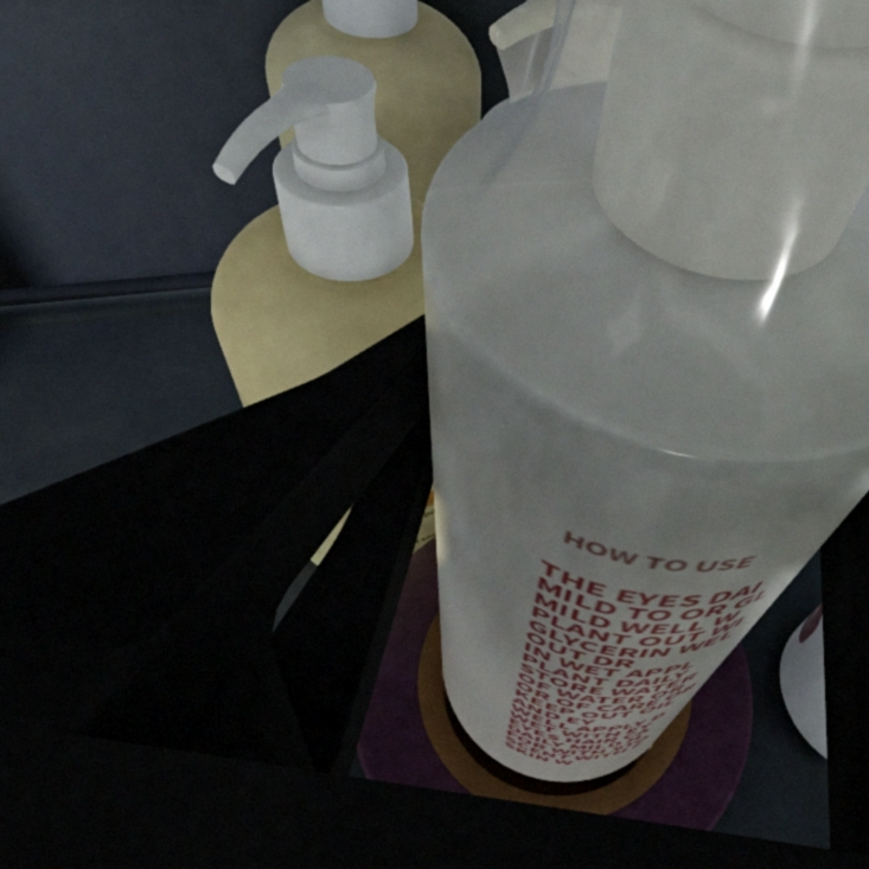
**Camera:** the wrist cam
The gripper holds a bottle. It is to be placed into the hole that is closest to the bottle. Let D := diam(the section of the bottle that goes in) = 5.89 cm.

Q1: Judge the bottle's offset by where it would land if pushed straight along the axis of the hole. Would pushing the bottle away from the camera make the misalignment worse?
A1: No
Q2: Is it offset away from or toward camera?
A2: Toward
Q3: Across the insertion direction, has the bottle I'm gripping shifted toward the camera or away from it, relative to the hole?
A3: It has shifted toward the camera.
